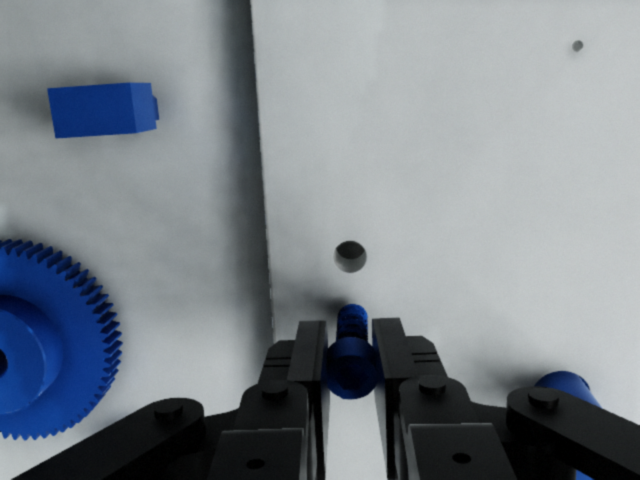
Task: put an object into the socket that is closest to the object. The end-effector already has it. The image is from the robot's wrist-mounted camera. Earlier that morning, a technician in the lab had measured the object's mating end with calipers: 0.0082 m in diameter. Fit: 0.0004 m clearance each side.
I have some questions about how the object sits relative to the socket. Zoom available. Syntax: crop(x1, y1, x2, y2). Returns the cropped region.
crop(250, 150, 500, 400)
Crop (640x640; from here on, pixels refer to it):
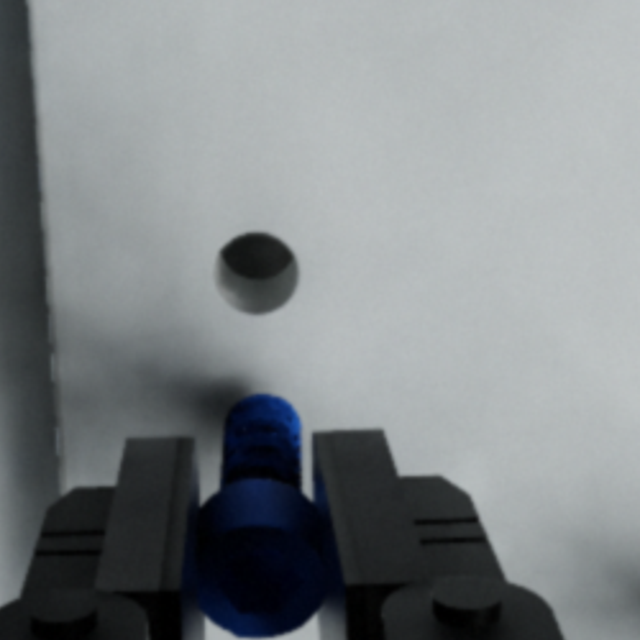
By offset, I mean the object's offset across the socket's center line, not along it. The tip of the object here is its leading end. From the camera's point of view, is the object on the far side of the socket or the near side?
The far side
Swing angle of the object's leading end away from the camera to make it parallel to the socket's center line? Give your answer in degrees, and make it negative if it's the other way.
9.7
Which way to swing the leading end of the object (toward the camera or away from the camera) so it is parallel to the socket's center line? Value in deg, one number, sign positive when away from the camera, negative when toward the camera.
9.7
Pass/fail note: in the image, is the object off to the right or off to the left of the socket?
Off to the right
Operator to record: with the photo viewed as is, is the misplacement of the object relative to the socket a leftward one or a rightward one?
Rightward
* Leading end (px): [262, 426]
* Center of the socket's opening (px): [255, 273]
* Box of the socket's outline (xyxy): [213, 233, 297, 313]
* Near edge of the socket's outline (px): [257, 233]
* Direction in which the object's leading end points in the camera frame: [0.06, -0.40, 0.91]
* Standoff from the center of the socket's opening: 4 mm
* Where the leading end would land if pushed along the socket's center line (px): [262, 414]
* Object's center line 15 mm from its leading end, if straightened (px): [260, 480]
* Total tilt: 9.7°
